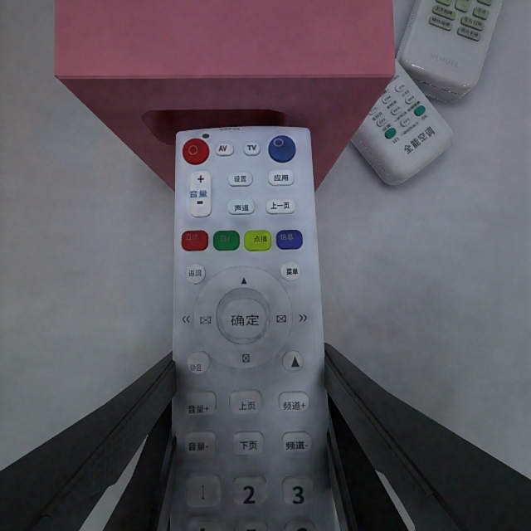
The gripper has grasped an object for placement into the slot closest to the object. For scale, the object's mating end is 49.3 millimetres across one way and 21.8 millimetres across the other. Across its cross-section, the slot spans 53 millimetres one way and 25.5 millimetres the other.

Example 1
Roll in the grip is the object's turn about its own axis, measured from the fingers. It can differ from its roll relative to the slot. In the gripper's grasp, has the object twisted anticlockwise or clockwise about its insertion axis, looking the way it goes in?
Anticlockwise
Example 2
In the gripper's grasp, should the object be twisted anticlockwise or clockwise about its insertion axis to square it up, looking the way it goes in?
Clockwise
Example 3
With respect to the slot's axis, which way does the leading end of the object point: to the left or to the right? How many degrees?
0.0°
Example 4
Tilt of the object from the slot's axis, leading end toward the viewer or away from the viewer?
away
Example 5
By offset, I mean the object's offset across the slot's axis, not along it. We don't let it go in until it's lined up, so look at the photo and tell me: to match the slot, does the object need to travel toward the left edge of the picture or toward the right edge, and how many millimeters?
Toward the left edge, 9.6 mm
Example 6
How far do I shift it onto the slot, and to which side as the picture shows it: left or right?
9.6 mm to the left
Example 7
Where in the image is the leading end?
(244, 137)
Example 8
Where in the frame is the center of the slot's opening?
(218, 129)
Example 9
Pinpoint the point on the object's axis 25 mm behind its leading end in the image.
(245, 199)
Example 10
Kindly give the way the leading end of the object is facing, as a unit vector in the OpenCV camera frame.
[-0.03, -0.99, 0.14]
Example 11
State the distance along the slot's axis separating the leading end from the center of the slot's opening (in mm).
3.1
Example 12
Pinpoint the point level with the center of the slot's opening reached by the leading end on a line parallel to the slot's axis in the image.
(243, 129)
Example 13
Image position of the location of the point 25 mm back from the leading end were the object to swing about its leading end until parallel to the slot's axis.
(245, 201)
